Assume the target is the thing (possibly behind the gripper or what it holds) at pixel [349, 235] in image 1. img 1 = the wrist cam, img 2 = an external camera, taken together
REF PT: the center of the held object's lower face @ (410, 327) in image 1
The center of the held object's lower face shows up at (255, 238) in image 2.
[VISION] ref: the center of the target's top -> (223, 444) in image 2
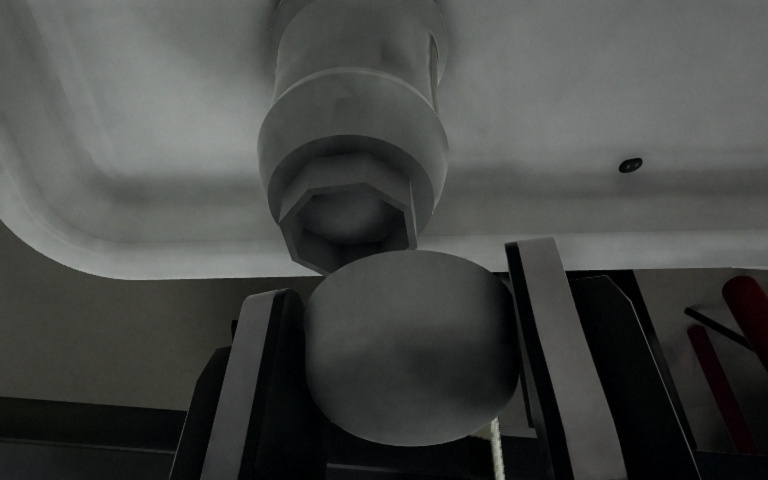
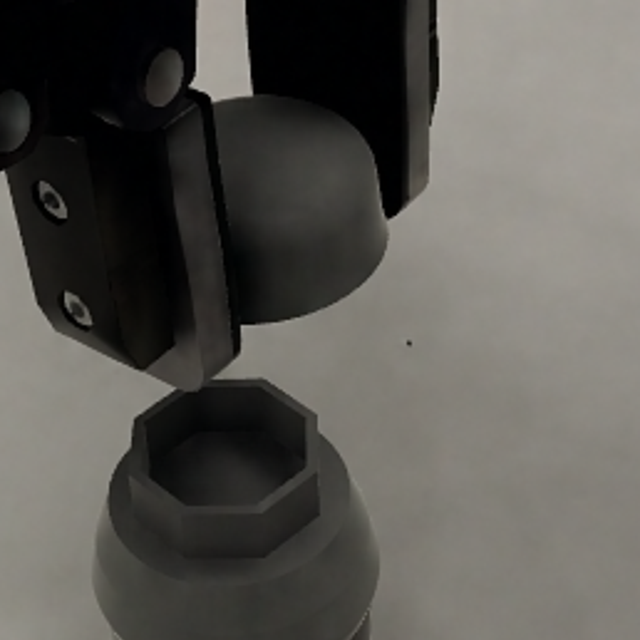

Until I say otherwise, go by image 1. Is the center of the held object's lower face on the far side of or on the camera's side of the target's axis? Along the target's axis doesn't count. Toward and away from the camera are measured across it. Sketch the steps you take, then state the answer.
Image 1: leading end at (410, 327), target at (349, 235)
Image 2: leading end at (255, 238), target at (223, 444)
Let g be the gap along the axis, d the offset away from image 1's camera, and s the offset to the right in image 1
s ≈ 9.9 mm
In image 1 it looks 12.9 mm out along the axis: 0.7 g + 0.71 d - 0.04 s = 12.9
In image 2 it looks 23.8 mm out along the axis: 0.69 g - 0.62 d + 0.37 s = 23.8
Solving: g = 24.4 mm, d = -5.3 mm
Answer: camera's side
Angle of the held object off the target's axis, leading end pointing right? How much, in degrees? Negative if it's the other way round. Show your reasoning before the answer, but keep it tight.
Leading end at (410, 327)
10 mm back along its center line: (412, 385)
If it were straight, that would be at (413, 387)
The difference has a component of 0.8 px left
At about 7.44 px/mm, that's 0.8 / 7.44 = 0.1 mm
Its back end leans asin(0.1 / 10) = 1° that way, so its leading end points right
Answer: 1
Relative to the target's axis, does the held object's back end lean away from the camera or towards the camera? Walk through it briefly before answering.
If it were straight, the held object would be seen about 52° from end-on
It's seen about 50° from end-on
Its back end leans 52 - 50 = 2° towards the camera, so its leading end points away from the camera
Answer: towards
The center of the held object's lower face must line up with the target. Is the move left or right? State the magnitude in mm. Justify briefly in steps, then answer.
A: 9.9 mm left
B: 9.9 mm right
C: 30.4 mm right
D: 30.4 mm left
Leading end at (410, 327), target at (349, 235)
Gap along the axis ≈ 24.4 mm
Pushed straight on, it lands at (406, 214)
Its miss has a component of 56.4 px right
Scale that way ≈ 5.71 px/mm
Offset = 56.4 / 5.71 = 9.9 mm
Answer: A
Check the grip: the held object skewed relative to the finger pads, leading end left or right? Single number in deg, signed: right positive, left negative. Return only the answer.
0
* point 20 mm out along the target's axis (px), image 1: (345, 325)
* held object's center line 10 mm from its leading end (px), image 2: (248, 169)
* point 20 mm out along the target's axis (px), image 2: (213, 324)
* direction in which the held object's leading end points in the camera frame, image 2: [0.14, 0.72, 0.68]
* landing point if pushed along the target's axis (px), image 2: (264, 387)
